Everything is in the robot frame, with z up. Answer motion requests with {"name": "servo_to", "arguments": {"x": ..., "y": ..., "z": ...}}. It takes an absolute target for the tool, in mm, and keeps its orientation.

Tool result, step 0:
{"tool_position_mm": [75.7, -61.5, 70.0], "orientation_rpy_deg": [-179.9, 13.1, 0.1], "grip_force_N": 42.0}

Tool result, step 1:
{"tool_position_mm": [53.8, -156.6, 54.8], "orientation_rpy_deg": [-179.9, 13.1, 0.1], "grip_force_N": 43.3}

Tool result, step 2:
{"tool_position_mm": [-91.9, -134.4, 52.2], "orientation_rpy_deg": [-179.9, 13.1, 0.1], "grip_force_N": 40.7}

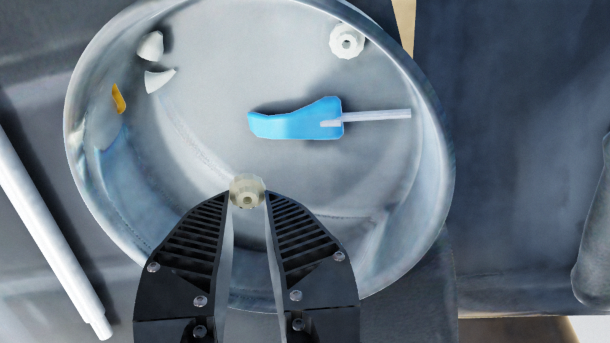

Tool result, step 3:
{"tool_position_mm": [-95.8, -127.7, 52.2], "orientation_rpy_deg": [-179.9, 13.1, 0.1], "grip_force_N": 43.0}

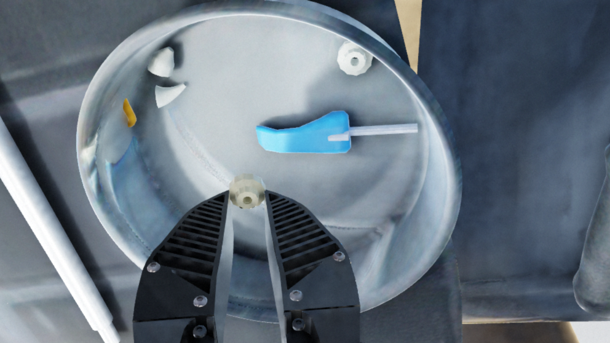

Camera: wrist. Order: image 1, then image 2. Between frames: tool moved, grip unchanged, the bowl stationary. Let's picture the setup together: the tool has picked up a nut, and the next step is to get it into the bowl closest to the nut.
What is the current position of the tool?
[-95.8, -127.7, 52.2]
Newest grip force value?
43.0 N
